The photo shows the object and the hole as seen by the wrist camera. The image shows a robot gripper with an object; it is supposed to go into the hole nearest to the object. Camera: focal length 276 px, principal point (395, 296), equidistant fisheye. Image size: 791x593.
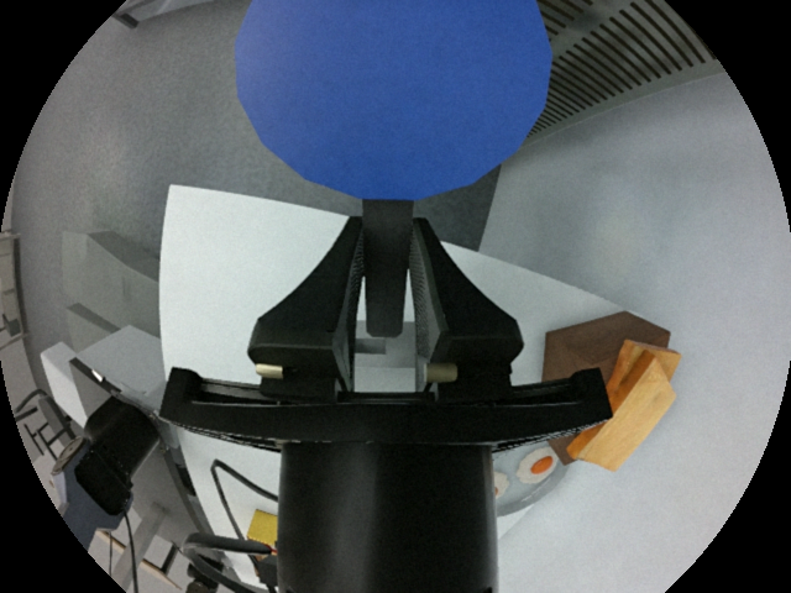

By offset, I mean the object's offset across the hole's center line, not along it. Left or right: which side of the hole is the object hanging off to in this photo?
right
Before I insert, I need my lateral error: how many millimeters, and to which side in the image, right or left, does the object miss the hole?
8 mm, right
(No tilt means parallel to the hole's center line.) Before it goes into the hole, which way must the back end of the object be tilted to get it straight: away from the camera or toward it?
The back end must be tilted 4° toward the camera.
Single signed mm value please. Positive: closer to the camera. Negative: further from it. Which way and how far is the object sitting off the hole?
2
